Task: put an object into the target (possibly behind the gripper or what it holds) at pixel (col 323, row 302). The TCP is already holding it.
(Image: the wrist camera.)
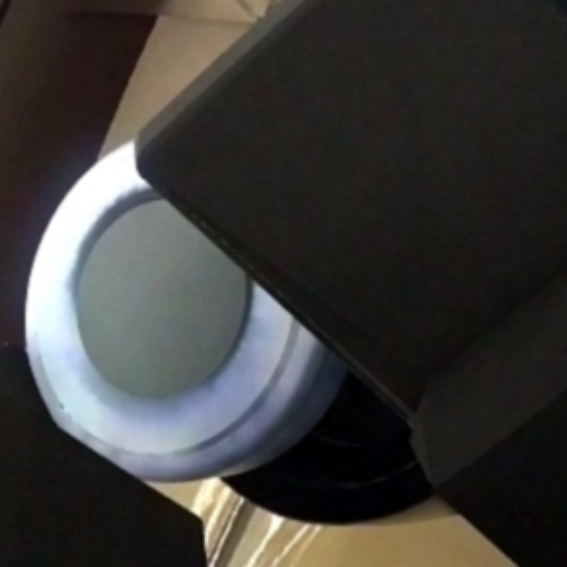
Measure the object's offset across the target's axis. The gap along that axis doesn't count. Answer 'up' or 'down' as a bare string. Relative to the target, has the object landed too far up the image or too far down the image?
down
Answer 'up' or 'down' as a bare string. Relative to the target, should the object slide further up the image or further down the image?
up
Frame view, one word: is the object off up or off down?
down
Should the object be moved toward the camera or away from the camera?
toward the camera
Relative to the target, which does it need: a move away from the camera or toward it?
toward
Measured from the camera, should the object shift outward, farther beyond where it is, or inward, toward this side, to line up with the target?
Inward
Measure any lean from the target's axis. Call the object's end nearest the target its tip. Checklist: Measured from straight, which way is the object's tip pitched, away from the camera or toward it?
The tip is pitched 10° away from the camera.
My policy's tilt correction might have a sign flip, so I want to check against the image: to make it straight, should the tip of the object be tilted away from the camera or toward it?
The tip should be tilted toward the camera.
